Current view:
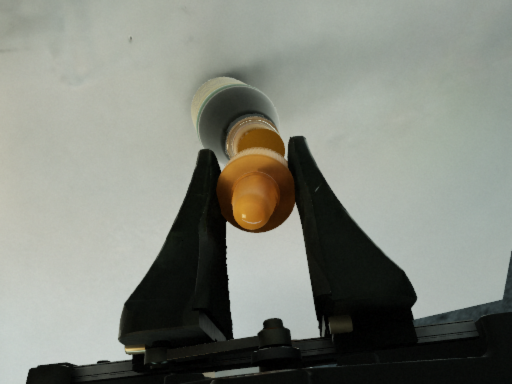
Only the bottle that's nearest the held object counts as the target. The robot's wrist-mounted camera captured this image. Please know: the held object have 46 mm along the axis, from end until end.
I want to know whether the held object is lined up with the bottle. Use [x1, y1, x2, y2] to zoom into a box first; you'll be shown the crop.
[160, 100, 360, 300]
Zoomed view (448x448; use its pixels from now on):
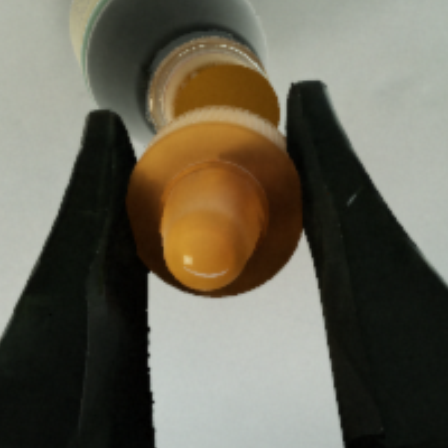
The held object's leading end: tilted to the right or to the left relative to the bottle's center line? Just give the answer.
right
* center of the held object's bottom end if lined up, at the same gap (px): (277, 174)
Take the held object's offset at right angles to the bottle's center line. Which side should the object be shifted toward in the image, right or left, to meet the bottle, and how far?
Right, 11 mm
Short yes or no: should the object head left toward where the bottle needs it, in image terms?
No
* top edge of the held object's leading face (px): (220, 105)
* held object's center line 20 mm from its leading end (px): (213, 213)
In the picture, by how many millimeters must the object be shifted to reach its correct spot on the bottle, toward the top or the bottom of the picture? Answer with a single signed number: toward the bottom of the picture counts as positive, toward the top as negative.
-2 mm
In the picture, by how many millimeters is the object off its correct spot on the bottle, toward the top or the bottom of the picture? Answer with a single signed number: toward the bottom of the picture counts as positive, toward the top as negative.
+2 mm
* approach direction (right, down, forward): [-0.21, -0.34, 0.92]
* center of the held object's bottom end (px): (219, 189)
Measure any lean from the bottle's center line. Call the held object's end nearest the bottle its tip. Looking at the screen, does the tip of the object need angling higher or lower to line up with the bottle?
Higher
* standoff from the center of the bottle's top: 42 mm
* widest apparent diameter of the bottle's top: 109 px
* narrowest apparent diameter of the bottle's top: 102 px
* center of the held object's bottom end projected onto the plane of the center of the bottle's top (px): (180, 130)
